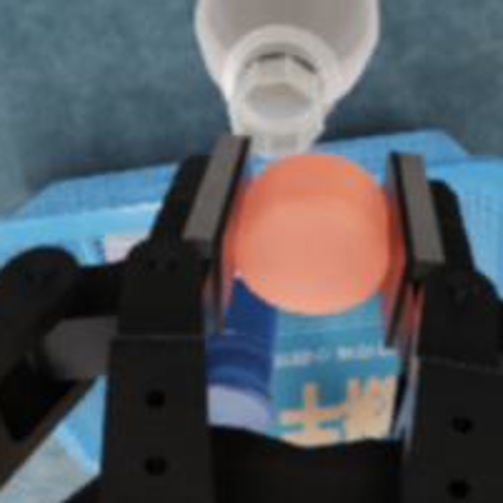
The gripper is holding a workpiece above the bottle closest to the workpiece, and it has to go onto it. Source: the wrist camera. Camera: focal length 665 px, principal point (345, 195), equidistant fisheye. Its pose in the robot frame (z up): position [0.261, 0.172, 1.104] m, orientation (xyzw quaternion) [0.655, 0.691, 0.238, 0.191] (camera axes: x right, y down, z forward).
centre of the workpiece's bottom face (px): (315, 209)
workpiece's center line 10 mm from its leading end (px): (312, 240)
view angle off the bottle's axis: 29°
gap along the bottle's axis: 34.2 mm
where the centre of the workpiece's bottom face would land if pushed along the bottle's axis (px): (313, 127)

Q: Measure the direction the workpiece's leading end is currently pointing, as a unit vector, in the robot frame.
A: [0.00, 0.06, -1.00]

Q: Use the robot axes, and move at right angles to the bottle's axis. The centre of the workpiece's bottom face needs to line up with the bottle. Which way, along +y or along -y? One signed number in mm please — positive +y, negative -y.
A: -9.3

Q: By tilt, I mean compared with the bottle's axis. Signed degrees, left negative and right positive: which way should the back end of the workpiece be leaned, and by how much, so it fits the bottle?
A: +4°

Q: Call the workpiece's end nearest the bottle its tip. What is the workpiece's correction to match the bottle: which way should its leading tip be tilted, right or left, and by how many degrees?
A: Left, 4 degrees

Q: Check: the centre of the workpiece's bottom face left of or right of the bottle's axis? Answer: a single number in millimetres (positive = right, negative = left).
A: 9.3

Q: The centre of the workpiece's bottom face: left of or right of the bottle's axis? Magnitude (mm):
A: 9.3 mm right
